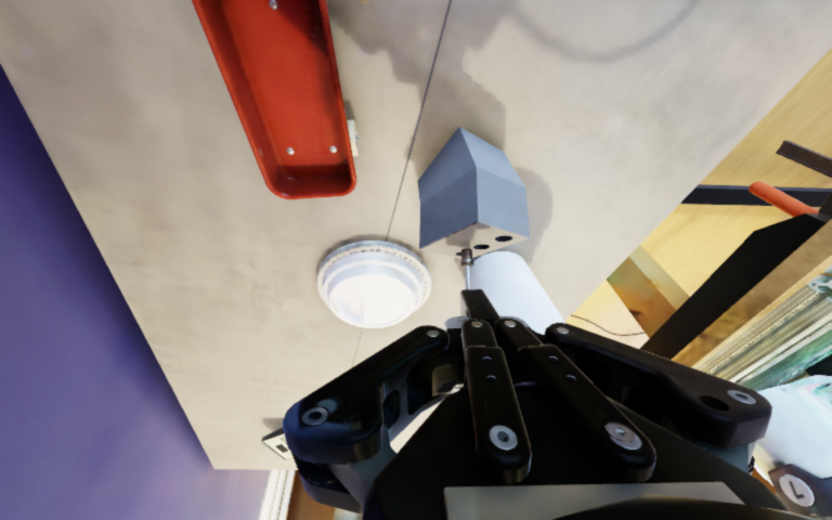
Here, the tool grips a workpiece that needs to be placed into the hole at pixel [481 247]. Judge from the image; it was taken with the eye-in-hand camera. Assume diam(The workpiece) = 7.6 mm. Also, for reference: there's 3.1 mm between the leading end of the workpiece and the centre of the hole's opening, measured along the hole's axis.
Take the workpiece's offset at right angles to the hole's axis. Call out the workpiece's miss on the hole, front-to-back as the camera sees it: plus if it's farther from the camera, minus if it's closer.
-4 mm

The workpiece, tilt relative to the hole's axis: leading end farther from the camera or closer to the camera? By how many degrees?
3.3° farther

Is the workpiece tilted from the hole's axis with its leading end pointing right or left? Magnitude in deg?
2.0° left

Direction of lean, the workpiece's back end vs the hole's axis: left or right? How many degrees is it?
2.0° right

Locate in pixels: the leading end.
(466, 250)

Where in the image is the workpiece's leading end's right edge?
(472, 250)

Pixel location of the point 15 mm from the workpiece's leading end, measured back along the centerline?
(468, 275)

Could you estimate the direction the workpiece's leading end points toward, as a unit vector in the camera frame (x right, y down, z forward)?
[0.00, -0.94, 0.34]

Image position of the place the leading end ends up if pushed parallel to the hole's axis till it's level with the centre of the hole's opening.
(466, 245)
